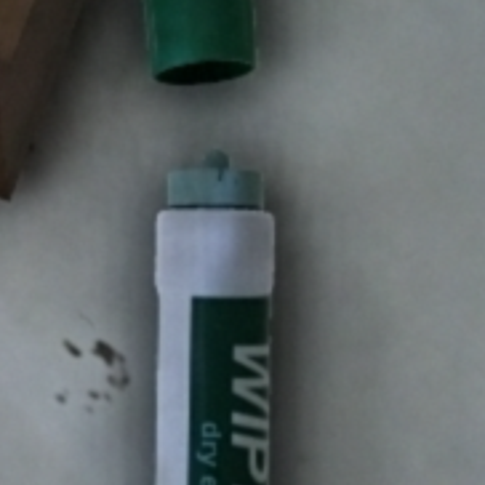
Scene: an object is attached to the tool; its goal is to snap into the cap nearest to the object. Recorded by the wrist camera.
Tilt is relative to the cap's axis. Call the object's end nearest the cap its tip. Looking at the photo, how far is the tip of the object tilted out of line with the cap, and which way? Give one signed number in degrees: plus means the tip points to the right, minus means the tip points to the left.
7°

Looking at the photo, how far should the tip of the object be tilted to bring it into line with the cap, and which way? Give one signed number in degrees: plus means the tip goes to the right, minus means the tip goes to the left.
-7°

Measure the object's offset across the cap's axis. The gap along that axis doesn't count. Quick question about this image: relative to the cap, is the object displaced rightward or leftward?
It's displaced rightward.
